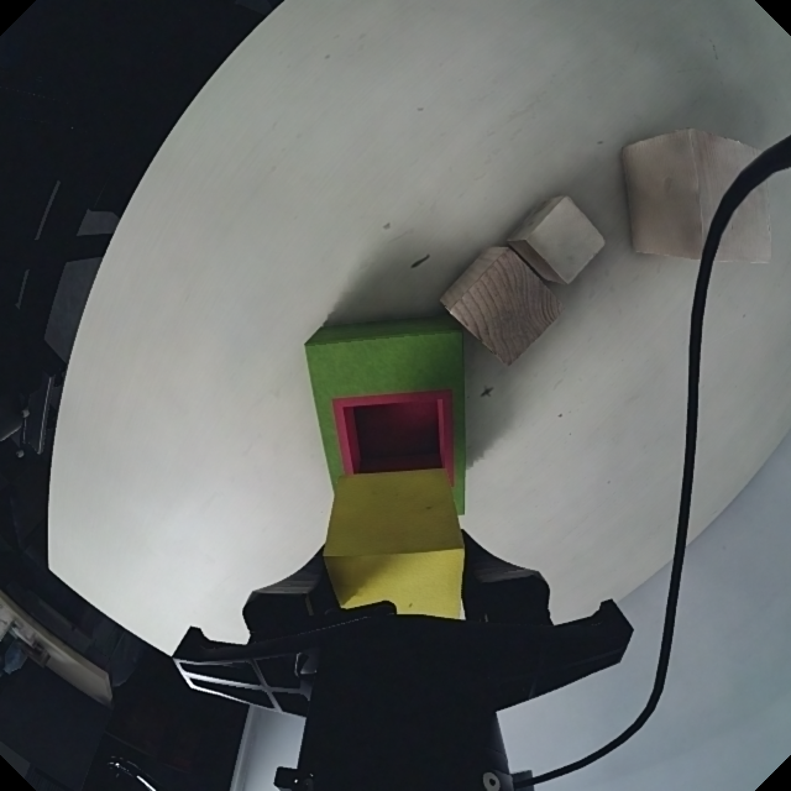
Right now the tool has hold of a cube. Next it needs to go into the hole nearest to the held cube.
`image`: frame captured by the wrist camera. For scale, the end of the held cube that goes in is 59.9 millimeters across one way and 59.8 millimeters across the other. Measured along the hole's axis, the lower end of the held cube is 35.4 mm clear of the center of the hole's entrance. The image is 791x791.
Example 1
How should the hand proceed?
Move the cube 24.5 mm toward the camera. Then guide it straight in.

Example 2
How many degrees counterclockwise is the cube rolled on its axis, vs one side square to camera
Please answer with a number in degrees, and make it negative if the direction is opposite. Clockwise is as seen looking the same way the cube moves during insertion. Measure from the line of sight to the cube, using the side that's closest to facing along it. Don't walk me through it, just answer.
3

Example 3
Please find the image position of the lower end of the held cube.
[395, 512]

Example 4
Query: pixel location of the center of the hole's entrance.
[396, 446]

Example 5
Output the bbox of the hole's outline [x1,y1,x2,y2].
[342, 398, 445, 487]

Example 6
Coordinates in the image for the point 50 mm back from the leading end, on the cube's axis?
[397, 578]

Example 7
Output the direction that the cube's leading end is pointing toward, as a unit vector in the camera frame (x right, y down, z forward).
[-0.02, -0.39, 0.92]

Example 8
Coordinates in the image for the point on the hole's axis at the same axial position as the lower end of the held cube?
[396, 479]

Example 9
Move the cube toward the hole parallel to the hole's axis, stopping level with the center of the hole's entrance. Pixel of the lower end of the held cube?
[396, 478]

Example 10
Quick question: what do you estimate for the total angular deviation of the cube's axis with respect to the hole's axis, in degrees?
1°
